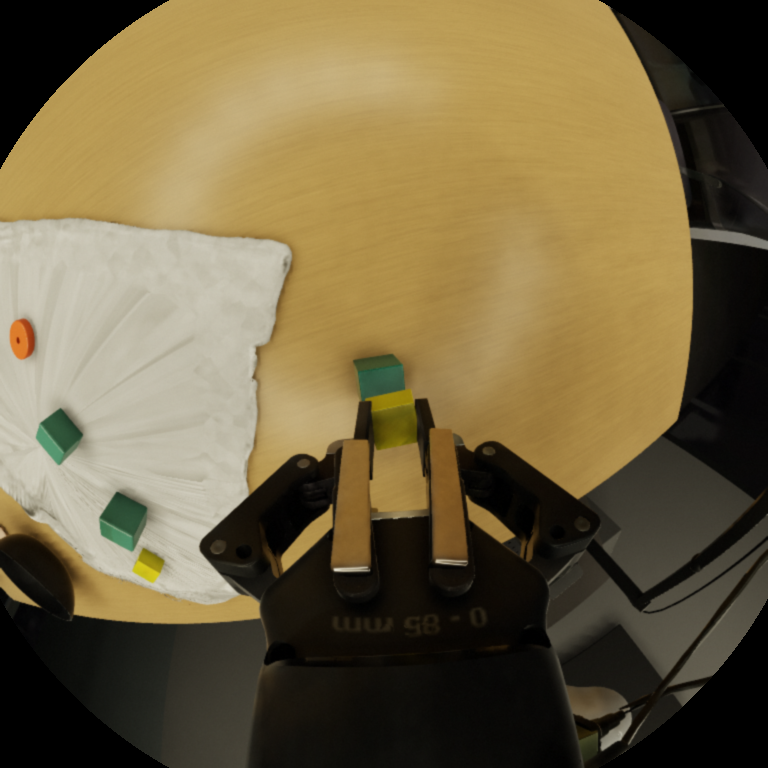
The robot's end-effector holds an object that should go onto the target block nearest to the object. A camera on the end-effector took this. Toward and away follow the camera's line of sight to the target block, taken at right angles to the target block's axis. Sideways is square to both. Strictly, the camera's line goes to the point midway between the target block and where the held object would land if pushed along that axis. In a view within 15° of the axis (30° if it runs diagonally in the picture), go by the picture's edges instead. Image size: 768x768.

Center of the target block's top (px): (383,388)
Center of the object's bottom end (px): (392,412)
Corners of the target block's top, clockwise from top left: (357,371), (403,364), (406,403), (363,411)
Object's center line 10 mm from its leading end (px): (393,422)
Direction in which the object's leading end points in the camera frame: [-0.03, -0.47, 0.88]
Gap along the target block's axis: 26.8 mm
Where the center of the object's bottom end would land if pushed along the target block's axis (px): (383,394)
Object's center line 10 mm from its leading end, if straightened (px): (397,420)
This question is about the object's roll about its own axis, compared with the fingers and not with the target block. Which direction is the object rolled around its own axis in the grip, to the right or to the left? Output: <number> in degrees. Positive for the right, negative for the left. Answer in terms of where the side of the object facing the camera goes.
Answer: -9
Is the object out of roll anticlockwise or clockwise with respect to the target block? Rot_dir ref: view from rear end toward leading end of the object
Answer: Anticlockwise
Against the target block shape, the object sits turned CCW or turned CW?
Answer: CCW
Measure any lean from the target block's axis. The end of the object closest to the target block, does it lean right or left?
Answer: It leans right.
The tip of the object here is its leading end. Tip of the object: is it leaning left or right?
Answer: Right.
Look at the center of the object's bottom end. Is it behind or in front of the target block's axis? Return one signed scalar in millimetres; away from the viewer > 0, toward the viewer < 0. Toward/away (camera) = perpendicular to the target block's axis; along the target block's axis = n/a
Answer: +4.0
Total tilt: 13°
